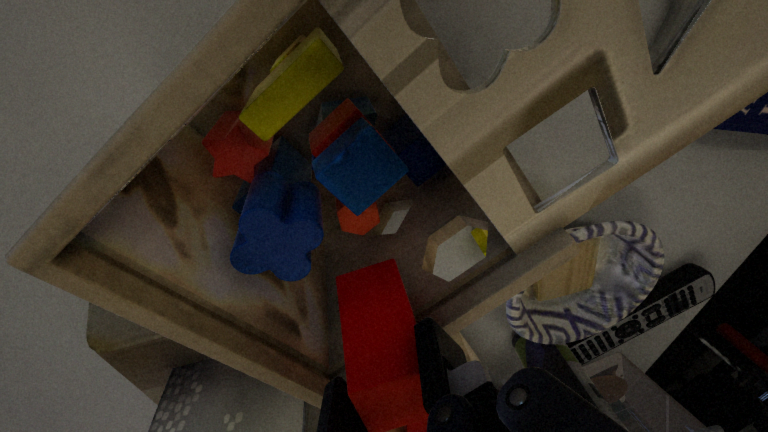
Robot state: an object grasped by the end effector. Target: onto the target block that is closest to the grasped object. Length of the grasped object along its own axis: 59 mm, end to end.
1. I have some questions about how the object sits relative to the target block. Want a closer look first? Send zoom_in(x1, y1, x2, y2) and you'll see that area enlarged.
zoom_in(270, 130, 560, 420)
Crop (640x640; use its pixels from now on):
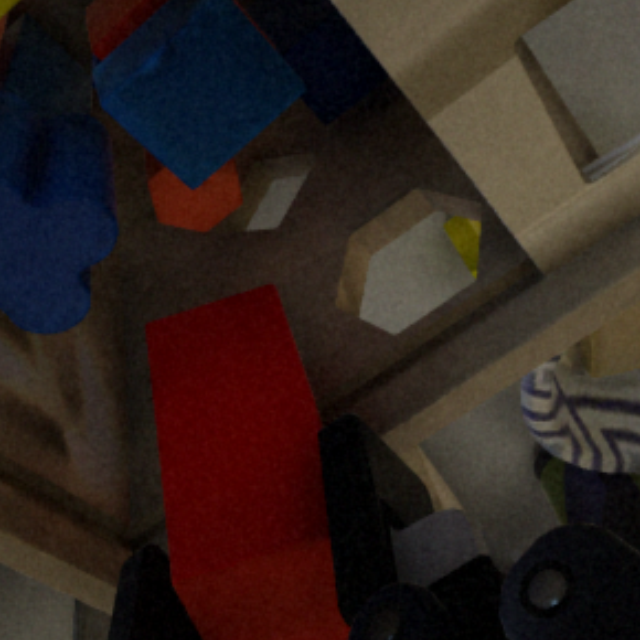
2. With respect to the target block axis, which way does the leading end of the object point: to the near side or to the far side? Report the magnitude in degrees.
1° to the far side
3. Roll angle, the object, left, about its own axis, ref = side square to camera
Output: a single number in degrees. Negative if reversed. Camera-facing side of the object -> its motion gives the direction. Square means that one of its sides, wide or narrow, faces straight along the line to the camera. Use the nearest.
6
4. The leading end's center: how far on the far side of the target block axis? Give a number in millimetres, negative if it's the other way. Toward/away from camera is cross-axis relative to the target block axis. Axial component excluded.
7.9
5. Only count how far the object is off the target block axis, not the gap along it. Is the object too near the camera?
No
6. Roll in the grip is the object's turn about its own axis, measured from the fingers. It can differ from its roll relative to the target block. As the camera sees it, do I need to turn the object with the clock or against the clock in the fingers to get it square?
against
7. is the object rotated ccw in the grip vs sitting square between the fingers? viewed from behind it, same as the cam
no
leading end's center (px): (225, 348)
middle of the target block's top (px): (196, 193)
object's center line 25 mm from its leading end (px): (244, 438)
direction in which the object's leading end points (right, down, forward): [-0.18, -0.52, 0.84]
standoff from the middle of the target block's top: 52.0 mm
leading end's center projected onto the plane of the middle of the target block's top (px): (199, 217)
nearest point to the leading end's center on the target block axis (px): (222, 322)
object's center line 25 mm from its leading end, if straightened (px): (243, 439)
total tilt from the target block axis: 1°
